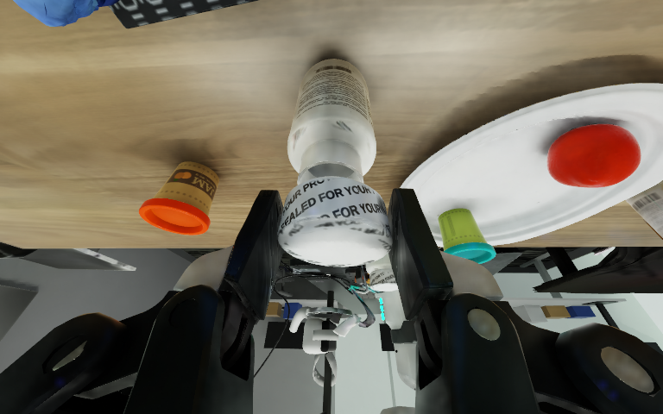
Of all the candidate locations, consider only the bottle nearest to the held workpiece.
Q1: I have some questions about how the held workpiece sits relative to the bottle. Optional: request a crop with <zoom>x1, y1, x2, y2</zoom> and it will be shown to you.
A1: <zoom>200, 120, 410, 330</zoom>
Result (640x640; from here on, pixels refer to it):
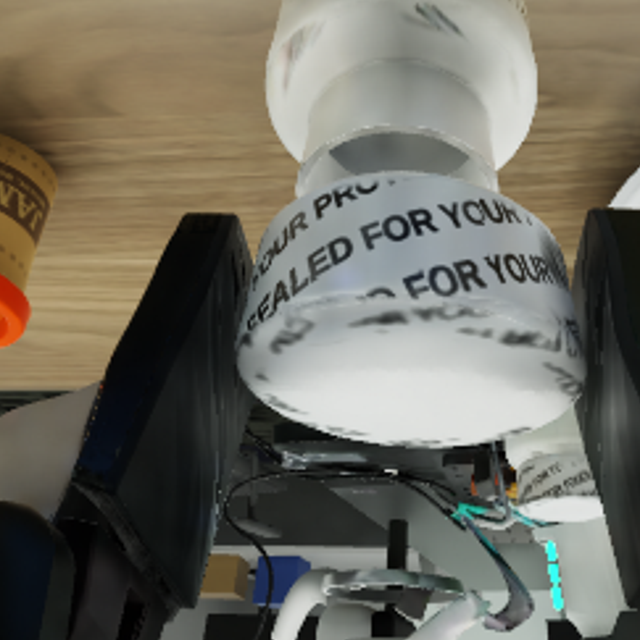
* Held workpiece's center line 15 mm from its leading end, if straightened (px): (409, 378)
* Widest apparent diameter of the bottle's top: 204 px
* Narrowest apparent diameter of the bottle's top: 133 px
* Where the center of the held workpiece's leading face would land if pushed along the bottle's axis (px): (412, 169)
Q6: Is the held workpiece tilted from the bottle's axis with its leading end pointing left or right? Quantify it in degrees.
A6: Right, 1.0°
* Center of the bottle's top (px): (397, 201)
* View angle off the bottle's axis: 49.6°
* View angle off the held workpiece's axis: 54.5°
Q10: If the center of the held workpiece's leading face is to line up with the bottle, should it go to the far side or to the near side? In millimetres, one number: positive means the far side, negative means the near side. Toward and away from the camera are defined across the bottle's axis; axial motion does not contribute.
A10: +7.0
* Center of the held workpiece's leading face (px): (411, 269)
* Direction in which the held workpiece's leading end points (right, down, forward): [0.04, -0.81, 0.59]
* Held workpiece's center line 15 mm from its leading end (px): (407, 377)
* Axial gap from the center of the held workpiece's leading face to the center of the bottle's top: 17.4 mm
